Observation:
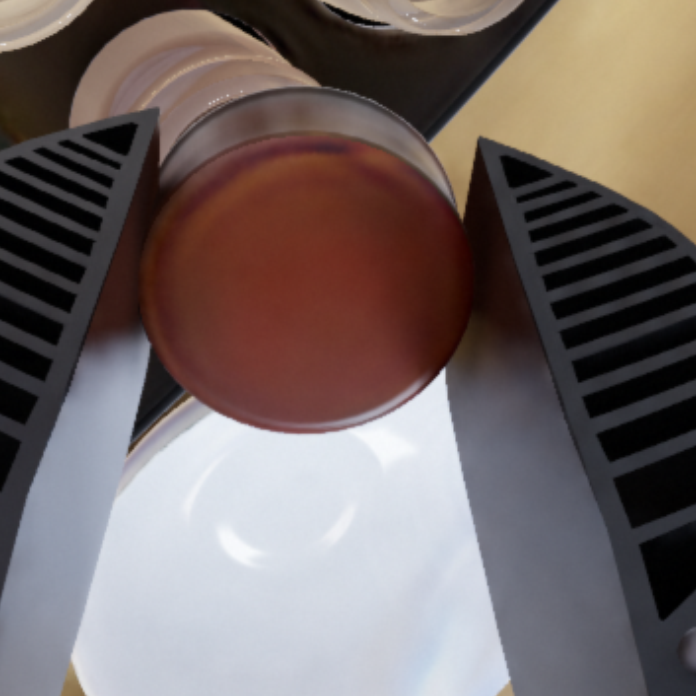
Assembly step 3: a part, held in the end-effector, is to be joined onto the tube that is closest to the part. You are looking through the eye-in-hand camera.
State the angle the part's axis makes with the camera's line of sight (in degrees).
21
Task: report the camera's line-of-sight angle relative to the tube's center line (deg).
26
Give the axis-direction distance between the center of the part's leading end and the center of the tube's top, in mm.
12.8
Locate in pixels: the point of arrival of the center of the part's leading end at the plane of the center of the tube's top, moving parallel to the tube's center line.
[258, 194]
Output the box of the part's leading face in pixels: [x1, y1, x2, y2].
[144, 84, 457, 371]
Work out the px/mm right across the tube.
8.9
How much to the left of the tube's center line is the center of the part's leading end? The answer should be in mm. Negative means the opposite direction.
-0.2
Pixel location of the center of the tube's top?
[256, 191]
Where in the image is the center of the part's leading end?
[301, 234]
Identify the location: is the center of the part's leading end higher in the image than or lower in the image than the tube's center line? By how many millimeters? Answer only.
0.4 mm lower
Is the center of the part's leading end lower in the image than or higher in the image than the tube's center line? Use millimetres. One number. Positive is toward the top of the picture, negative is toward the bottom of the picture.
-0.4
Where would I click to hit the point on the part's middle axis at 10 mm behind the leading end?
[304, 273]
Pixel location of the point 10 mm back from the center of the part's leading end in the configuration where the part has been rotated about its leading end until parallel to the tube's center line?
[341, 270]
